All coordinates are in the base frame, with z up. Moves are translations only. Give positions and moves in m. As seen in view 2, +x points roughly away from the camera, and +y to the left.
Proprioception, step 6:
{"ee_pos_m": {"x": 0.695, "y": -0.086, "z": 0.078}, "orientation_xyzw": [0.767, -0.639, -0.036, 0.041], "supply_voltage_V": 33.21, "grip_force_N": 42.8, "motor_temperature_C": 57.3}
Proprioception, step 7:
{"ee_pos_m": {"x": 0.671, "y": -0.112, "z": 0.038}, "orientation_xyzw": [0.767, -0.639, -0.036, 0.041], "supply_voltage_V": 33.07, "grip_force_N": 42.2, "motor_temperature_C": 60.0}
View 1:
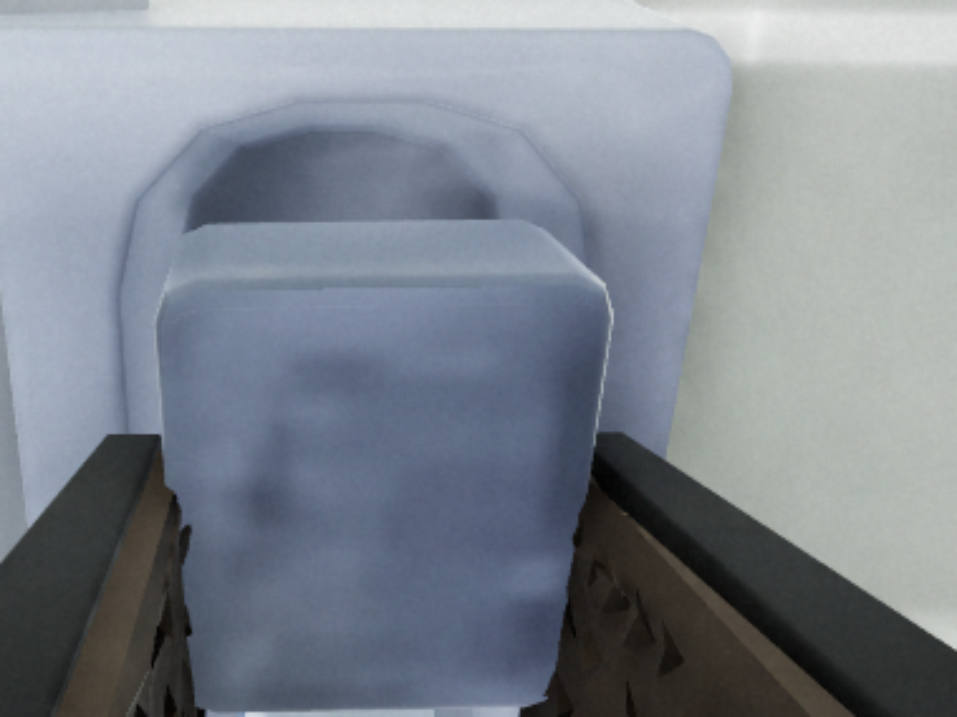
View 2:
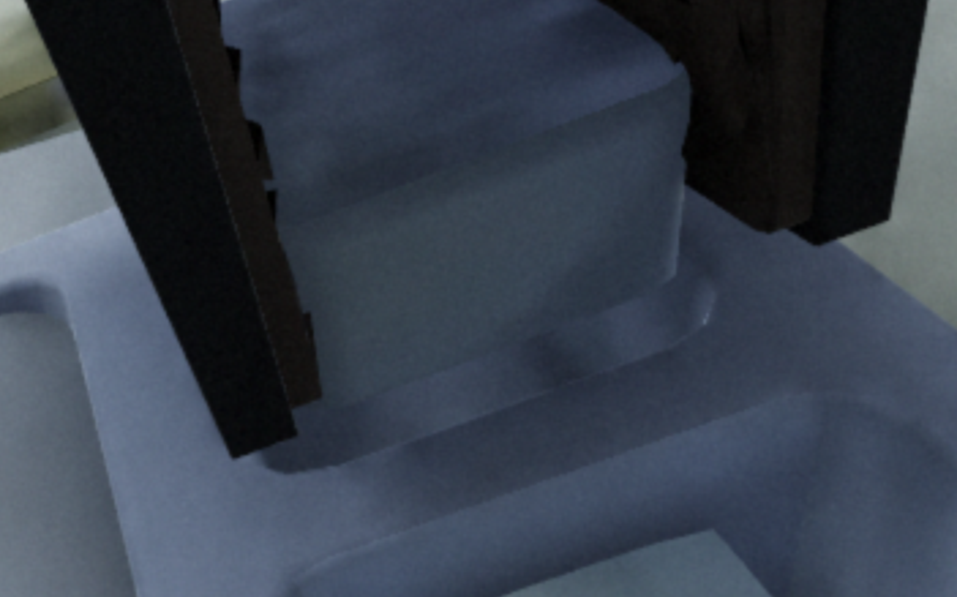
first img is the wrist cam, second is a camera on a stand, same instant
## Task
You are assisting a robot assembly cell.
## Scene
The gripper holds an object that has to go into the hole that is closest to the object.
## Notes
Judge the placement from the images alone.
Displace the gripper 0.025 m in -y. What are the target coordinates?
{"x": 0.671, "y": -0.137, "z": 0.038}

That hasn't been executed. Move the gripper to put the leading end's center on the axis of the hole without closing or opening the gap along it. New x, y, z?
{"x": 0.673, "y": -0.112, "z": 0.038}
